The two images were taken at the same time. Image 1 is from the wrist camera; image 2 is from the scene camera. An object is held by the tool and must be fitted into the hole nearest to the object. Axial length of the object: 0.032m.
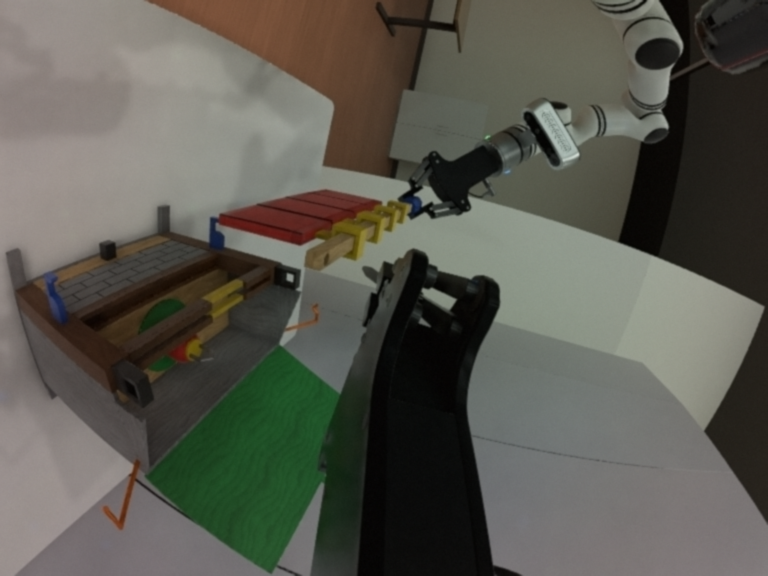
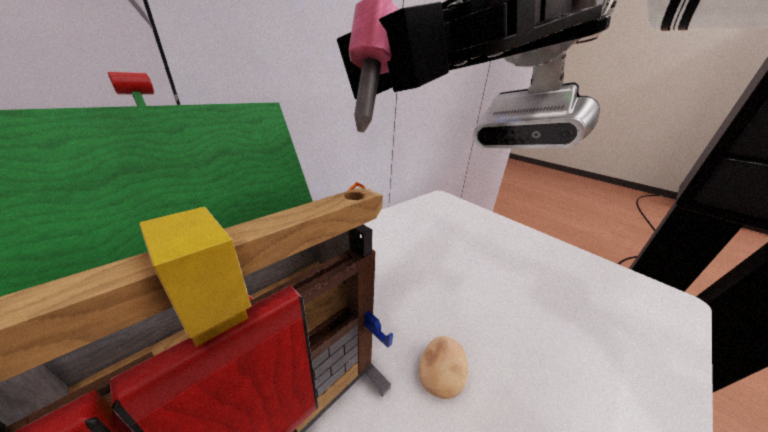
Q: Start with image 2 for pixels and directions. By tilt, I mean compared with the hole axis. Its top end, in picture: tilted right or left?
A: right
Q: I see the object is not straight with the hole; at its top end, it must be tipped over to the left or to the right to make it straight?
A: It must be tipped to the left.
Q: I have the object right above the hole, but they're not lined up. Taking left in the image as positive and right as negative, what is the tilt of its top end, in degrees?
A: -10°
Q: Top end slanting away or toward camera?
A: away
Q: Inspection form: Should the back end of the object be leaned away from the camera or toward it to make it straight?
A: The back end should be leaned 24° toward the camera.
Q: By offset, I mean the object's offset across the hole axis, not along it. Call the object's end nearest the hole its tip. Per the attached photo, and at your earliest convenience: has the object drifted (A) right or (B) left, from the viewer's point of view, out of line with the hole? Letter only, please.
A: A
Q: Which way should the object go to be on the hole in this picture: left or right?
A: left
